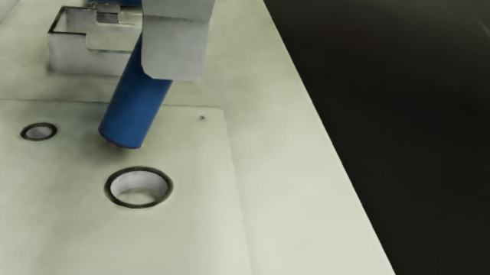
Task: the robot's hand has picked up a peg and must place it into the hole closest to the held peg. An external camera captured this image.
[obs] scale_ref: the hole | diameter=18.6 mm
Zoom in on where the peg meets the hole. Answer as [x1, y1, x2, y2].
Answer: [30, 30, 250, 250]
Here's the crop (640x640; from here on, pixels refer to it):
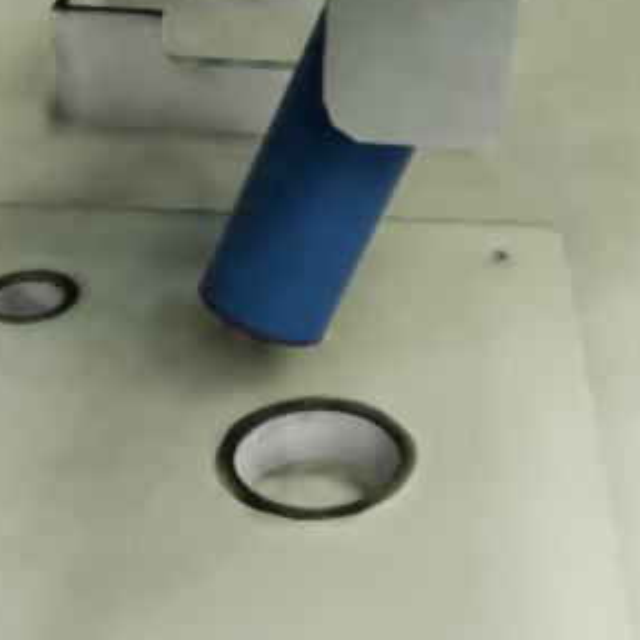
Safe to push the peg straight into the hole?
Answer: No. Swing the peg's rear end 23.7° left and 8.0° towards the camera, pivoting on its bottom. Shift the peg 6 mm right and 13 mm towards the camera. Then guide it straight in.
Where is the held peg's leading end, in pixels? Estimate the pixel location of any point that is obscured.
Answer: (260, 312)
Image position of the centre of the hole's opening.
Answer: (317, 454)
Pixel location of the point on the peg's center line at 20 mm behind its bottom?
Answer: (330, 164)
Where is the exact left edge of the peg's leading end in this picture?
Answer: (195, 288)
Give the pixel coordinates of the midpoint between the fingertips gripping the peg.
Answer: (410, 99)
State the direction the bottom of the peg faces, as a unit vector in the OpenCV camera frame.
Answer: [-0.47, 0.83, 0.29]
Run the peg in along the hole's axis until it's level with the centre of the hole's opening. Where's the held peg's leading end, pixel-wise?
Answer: (262, 388)
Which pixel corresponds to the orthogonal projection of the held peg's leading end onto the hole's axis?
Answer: (317, 376)
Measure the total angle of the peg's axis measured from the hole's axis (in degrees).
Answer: 24.9°
